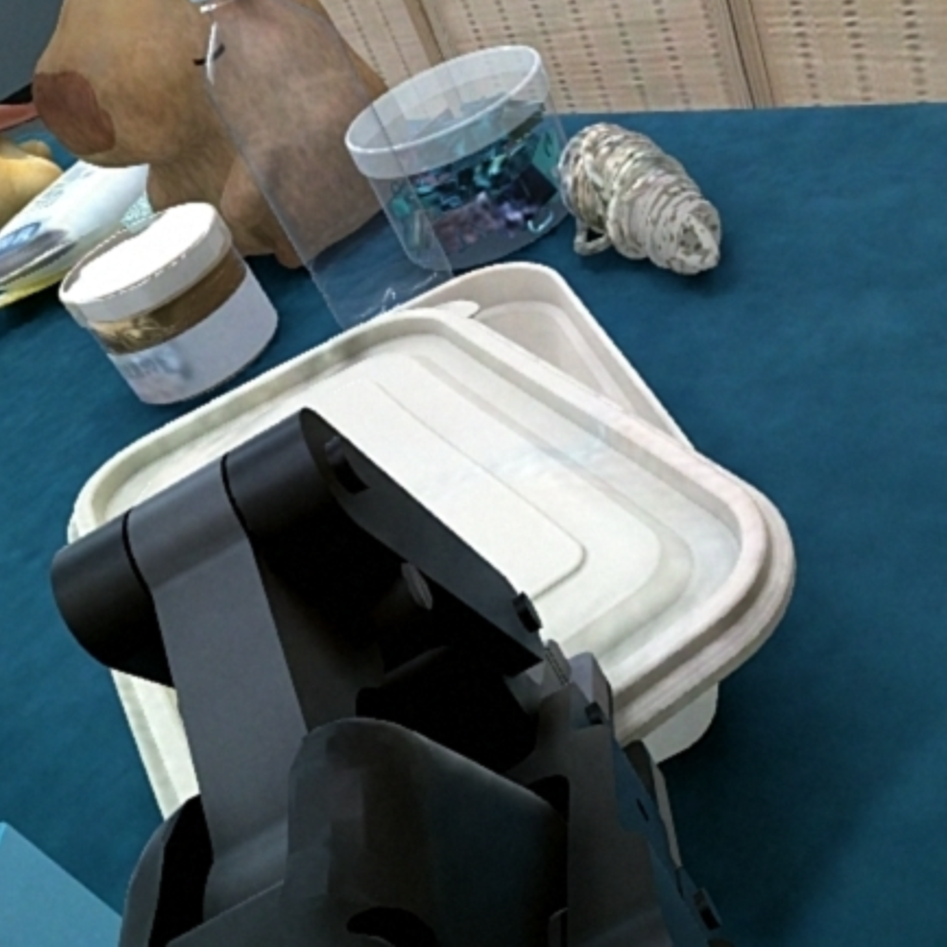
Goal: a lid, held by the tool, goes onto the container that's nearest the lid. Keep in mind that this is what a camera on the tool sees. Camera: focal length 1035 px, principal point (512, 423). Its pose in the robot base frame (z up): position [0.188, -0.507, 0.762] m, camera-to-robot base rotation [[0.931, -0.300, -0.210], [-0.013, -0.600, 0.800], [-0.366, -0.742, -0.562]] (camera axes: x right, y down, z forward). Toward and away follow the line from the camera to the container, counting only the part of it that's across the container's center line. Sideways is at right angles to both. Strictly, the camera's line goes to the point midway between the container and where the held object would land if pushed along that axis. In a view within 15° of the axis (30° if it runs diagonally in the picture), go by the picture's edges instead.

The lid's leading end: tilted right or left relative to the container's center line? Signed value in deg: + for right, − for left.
-6
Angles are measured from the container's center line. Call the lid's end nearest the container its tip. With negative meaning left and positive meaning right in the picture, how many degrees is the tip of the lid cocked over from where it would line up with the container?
-6°
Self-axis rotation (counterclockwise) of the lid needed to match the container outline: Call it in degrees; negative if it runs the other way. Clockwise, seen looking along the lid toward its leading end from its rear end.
-15
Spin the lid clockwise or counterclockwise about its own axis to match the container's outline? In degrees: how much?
15° clockwise
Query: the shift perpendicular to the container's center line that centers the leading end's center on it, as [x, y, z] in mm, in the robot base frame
[0.2, 29.8, 0.0]
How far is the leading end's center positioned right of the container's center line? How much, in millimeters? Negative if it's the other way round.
-12
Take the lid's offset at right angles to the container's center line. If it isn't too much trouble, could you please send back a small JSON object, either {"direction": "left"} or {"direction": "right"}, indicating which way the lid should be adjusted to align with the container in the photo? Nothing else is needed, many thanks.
{"direction": "right"}
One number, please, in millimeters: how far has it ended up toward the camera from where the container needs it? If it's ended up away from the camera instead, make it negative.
+27 mm
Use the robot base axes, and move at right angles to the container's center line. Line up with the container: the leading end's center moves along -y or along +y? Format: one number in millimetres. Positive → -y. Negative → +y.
-30
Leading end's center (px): (382, 525)
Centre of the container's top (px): (408, 474)
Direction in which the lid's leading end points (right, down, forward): [0.27, 0.80, 0.54]
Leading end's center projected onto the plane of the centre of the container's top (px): (399, 552)
